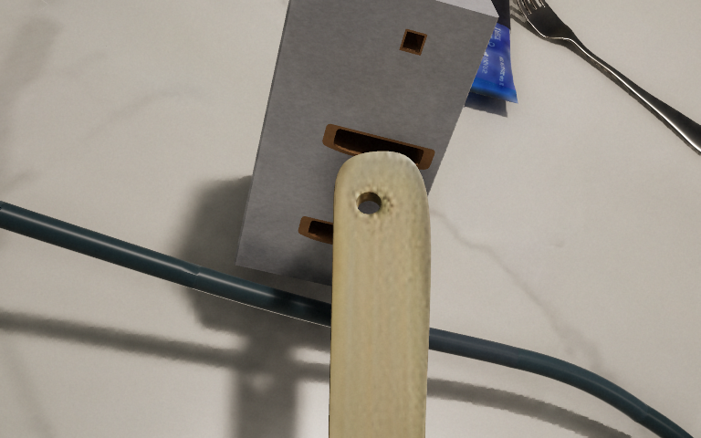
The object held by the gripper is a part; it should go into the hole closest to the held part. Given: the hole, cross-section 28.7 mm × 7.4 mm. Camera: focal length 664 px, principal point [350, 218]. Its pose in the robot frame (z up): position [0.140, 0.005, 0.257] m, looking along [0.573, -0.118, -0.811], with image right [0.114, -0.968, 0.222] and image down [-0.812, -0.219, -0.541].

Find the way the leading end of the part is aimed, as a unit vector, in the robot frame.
[0.98, 0.14, 0.13]
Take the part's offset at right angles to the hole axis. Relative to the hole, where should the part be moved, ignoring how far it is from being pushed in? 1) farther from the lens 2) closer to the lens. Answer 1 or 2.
1
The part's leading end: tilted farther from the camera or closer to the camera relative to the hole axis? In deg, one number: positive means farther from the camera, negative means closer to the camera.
-30
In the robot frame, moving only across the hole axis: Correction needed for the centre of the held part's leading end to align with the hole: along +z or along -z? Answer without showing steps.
-z
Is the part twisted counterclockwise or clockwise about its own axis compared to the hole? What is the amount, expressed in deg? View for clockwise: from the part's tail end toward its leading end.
16° counterclockwise
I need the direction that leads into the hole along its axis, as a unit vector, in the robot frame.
[0.93, 0.00, -0.36]
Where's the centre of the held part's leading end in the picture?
[379, 154]
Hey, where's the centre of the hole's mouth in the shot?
[378, 149]
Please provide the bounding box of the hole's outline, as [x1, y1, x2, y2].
[334, 129, 422, 165]
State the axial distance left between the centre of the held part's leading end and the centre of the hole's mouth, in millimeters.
8.2
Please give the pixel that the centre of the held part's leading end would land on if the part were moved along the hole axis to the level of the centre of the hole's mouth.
[379, 142]
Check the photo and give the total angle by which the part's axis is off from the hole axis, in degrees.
30
